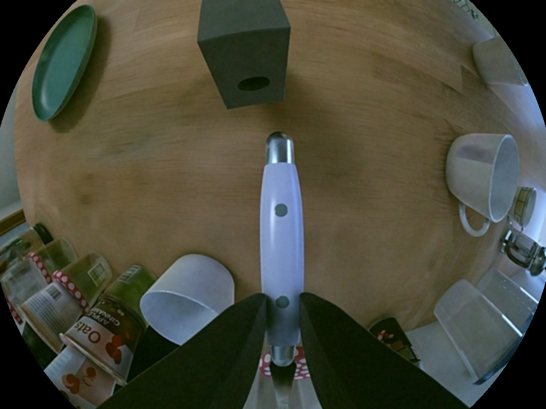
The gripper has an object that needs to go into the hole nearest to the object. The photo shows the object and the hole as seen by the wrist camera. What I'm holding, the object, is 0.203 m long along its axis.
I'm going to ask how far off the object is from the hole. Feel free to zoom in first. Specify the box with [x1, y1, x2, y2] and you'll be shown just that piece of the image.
[170, 20, 390, 240]
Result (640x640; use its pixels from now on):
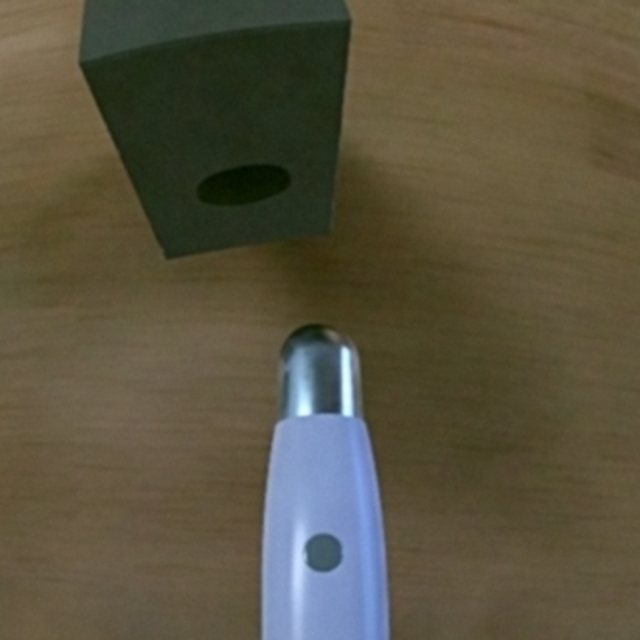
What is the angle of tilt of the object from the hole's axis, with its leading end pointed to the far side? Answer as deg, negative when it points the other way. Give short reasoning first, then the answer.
If it were straight, the object would be seen about 68° from end-on
It's seen about 57° from end-on
Its back end leans 68 - 57 = 11° to the near side, so its leading end points to the far side
Answer: +11
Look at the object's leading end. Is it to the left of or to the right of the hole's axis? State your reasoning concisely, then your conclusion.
Leading end at [317, 327], hole at [243, 186]
Gap along the axis ≈ 34.2 mm
Pushed straight in, it lands at [286, 164]
Its miss has a component of 45.7 px right
Scale that way ≈ 5.43 px/mm
Offset = 45.7 / 5.43 = 8.4 mm
Answer: right
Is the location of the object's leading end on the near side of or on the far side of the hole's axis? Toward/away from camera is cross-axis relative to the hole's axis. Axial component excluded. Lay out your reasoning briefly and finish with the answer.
Leading end at [317, 327], hole at [243, 186]
Gap along the axis ≈ 34.2 mm
Pushed straight in, it lands at [286, 164]
Its miss has a component of 14.0 px to the near side
Scale that way ≈ 3.12 px/mm
Offset = 14.0 / 3.12 = 4.5 mm
Answer: near side
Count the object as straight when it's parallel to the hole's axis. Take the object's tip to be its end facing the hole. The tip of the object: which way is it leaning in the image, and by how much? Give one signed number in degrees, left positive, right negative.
-7°
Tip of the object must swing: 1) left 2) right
1
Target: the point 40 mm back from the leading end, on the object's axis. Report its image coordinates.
[324, 576]
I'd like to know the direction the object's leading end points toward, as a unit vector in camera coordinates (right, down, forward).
[-0.01, -0.98, 0.21]
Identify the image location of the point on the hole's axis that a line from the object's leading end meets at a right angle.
[268, 345]
